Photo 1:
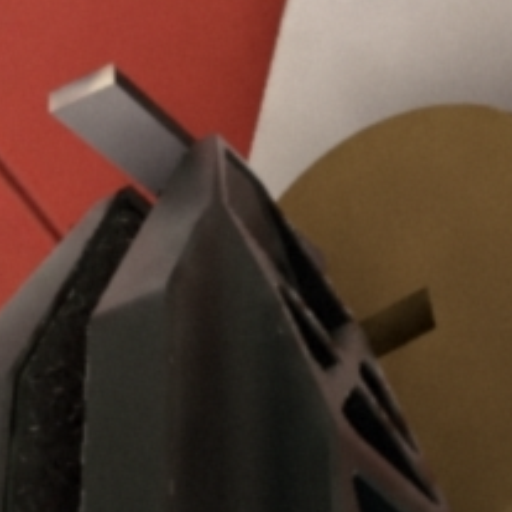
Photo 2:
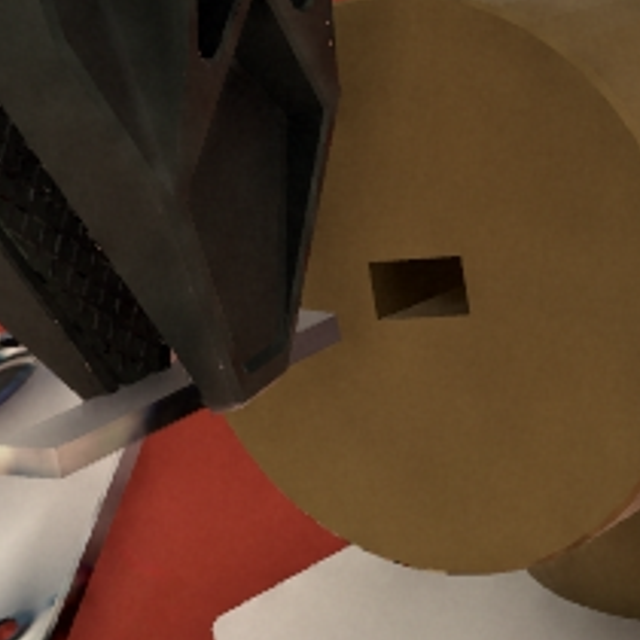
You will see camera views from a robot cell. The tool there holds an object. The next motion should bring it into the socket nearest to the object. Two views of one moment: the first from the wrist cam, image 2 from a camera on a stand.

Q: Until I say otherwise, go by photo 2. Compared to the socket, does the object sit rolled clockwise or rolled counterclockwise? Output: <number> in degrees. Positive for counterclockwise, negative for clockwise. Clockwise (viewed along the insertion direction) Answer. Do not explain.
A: -1
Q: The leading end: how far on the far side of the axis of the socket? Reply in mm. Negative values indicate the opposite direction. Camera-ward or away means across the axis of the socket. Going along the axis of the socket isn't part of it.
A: -0.4
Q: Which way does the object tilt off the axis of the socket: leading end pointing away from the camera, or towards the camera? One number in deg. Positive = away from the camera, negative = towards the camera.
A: -5
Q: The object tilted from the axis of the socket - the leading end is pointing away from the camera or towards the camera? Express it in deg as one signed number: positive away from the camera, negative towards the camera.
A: -5
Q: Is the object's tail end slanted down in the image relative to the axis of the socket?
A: yes
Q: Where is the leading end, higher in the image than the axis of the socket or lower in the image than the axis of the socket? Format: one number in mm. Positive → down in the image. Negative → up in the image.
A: -0.4
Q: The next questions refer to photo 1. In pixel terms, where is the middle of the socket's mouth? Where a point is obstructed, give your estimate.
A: (394, 326)
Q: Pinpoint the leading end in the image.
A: (303, 273)
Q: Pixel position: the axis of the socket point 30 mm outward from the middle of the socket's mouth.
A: (185, 189)
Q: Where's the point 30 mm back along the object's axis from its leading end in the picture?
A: (93, 92)
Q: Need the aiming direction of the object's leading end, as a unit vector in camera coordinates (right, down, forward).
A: [0.56, 0.58, 0.59]
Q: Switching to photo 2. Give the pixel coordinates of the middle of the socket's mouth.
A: (418, 288)
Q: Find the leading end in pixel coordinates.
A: (320, 320)
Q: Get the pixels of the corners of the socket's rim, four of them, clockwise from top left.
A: (368, 262), (460, 255), (470, 315), (377, 320)
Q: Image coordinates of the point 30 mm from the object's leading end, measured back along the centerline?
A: (30, 457)
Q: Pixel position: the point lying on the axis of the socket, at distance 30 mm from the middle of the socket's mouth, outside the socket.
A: (181, 382)
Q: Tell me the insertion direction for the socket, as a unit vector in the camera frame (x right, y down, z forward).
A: [0.54, -0.18, 0.82]
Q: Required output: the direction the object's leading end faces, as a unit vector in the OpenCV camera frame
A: [0.59, -0.24, 0.77]
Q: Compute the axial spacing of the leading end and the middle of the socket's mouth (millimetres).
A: 13.7 mm
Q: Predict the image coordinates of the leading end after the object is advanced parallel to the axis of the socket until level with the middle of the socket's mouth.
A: (420, 281)
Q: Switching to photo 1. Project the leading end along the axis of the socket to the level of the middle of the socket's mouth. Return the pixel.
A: (393, 332)
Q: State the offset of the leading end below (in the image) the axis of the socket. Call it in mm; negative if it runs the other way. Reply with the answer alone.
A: 0.5
